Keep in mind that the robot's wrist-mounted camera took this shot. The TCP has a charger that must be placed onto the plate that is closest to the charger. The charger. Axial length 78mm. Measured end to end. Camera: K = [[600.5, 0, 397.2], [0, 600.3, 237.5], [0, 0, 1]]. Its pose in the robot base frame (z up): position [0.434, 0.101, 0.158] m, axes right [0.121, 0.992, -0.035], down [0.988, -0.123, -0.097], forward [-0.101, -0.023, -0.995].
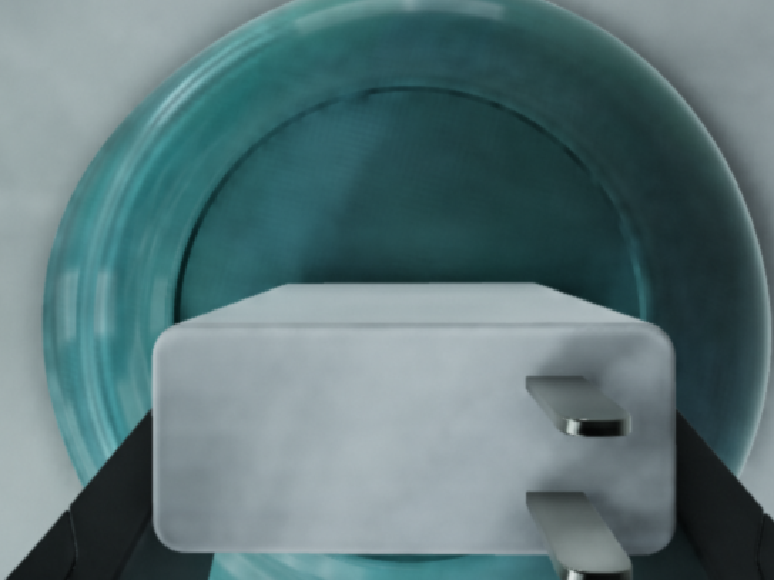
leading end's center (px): (410, 343)
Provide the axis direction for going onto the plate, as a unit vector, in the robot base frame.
[0.00, 0.00, -1.00]
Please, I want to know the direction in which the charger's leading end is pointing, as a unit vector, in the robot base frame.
[-0.10, 0.00, -1.00]
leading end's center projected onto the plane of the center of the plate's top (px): (410, 342)
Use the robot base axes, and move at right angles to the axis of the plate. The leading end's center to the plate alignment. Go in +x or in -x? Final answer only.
-x
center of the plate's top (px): (411, 314)
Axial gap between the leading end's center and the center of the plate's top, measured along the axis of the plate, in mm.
Hard to tell from nearly end-on: probably 0 to 8 mm. A look from the side would settle it.
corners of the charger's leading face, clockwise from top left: (274, 283), (548, 282), (548, 403), (274, 403)
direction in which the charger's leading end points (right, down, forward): [0.02, 0.00, 1.00]
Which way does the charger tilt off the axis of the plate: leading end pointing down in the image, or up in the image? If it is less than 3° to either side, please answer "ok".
up
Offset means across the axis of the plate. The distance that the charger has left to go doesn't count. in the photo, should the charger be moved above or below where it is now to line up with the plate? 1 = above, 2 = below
1
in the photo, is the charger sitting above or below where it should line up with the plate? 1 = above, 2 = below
2
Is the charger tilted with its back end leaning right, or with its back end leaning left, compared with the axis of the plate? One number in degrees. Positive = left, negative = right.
-0.8
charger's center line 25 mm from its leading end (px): (411, 368)
